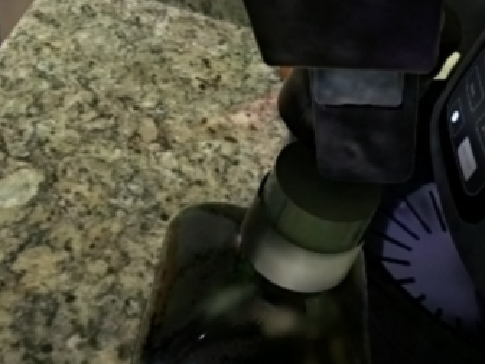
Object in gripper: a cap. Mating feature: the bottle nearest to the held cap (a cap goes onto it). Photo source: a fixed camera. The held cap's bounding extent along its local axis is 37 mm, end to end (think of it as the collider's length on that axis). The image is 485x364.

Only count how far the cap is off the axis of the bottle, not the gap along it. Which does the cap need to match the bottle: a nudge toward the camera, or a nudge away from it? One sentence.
It needs a nudge toward the camera.

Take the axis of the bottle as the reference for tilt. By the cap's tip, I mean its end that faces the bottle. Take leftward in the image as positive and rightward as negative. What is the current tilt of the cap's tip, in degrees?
6°
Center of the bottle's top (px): (329, 178)
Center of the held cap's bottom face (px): (331, 118)
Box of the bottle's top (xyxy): [274, 138, 381, 222]
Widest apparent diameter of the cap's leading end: 118 px
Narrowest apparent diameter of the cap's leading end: 68 px
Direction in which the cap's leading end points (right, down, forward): [-0.39, 0.66, 0.64]
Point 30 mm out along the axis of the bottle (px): (375, 83)
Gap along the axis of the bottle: 4.5 mm
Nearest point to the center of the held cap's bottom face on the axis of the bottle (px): (335, 165)
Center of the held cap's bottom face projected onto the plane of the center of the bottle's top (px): (326, 131)
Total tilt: 6 deg
